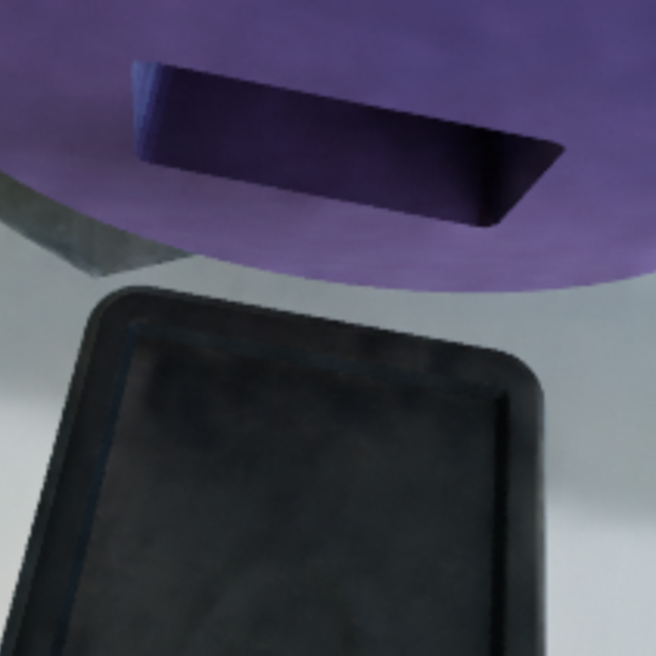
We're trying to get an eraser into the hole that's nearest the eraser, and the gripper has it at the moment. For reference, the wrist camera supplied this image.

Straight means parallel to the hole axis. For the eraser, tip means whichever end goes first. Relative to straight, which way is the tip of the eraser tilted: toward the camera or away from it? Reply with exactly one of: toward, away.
away
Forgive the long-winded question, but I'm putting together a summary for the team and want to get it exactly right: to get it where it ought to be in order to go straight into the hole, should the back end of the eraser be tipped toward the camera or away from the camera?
Away
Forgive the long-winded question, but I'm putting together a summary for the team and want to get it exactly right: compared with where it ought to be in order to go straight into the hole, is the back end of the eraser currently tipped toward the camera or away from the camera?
Toward
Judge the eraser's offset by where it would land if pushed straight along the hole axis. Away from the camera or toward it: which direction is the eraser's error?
Away from the camera.
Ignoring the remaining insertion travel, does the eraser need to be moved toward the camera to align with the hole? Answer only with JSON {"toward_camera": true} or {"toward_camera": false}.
{"toward_camera": true}
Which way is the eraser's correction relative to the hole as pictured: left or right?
Left
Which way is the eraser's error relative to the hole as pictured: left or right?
Right
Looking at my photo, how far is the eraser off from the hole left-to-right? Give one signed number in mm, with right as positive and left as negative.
+0.7 mm
